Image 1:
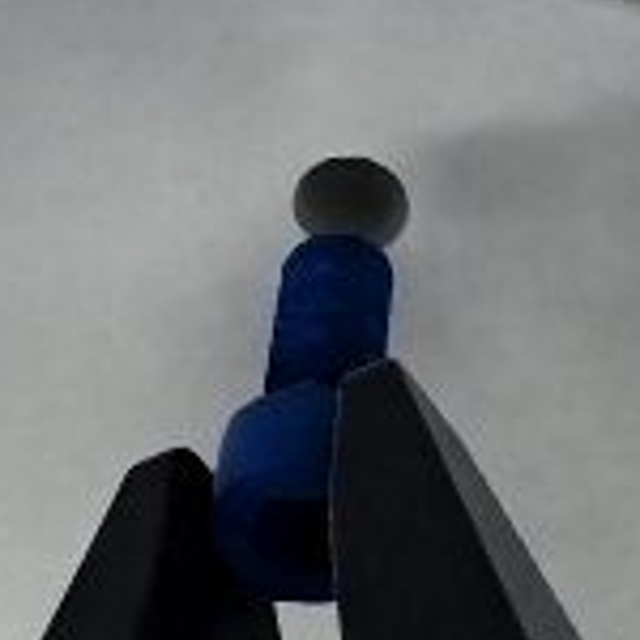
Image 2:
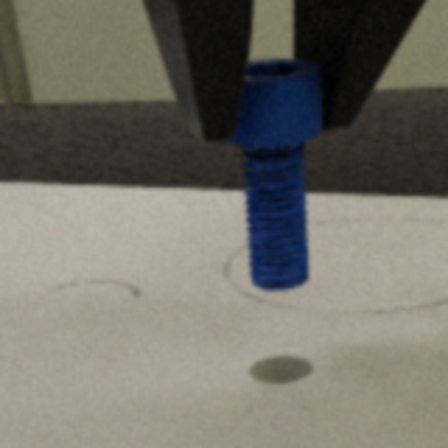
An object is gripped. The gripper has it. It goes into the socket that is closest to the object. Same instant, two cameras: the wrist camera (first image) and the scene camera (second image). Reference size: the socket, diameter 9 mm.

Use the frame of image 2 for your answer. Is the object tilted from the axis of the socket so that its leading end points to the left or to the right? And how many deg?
left, 0.7 degrees

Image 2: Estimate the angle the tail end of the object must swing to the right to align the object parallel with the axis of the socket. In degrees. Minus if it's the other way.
-0.7

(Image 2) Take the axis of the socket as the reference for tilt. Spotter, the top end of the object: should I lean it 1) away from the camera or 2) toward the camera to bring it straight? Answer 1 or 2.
1

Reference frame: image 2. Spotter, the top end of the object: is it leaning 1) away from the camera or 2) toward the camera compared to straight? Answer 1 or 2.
2

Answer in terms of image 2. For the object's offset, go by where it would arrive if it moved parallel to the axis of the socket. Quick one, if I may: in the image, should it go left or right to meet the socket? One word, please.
left

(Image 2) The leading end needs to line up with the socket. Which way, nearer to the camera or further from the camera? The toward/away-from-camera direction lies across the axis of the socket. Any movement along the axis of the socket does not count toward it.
nearer

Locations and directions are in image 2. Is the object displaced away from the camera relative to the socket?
Yes
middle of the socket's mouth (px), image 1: [350, 206]
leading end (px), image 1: [338, 272]
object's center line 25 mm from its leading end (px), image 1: [308, 503]
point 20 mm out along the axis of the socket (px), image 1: [324, 357]
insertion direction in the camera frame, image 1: [0.14, -0.60, 0.79]
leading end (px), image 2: [279, 278]
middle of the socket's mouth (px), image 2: [281, 368]
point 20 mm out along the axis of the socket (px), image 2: [272, 234]
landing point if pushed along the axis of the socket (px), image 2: [285, 361]
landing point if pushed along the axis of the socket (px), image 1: [354, 180]

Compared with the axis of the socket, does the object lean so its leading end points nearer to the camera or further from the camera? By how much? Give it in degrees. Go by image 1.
nearer, 3.1 degrees
